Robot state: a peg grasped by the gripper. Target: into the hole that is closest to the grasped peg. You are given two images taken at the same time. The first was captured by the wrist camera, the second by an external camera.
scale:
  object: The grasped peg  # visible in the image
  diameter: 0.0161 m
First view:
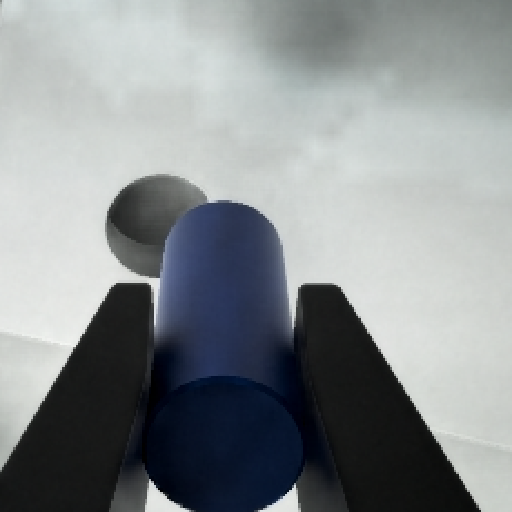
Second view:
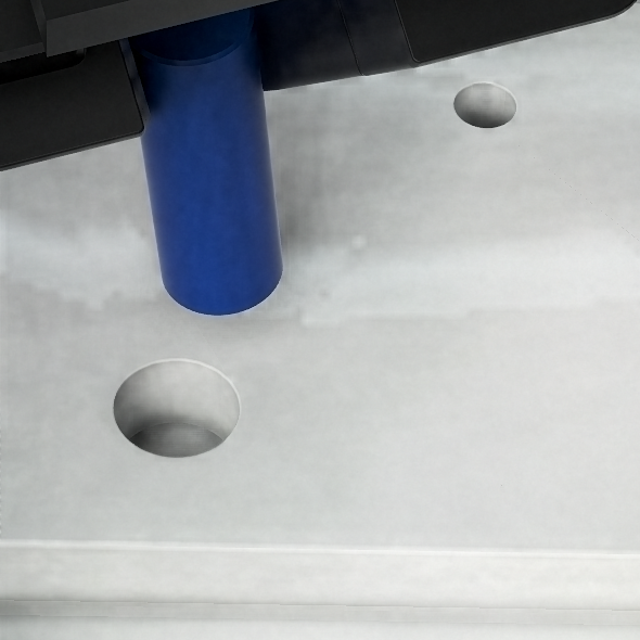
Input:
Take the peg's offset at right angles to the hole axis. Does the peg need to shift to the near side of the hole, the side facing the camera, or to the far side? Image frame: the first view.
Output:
far
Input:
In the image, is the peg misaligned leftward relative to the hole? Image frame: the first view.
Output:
No
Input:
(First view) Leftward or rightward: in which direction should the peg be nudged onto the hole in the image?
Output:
Leftward
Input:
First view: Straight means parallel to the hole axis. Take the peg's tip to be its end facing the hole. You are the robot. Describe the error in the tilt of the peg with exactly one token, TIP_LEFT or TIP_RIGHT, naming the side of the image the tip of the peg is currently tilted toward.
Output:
TIP_RIGHT
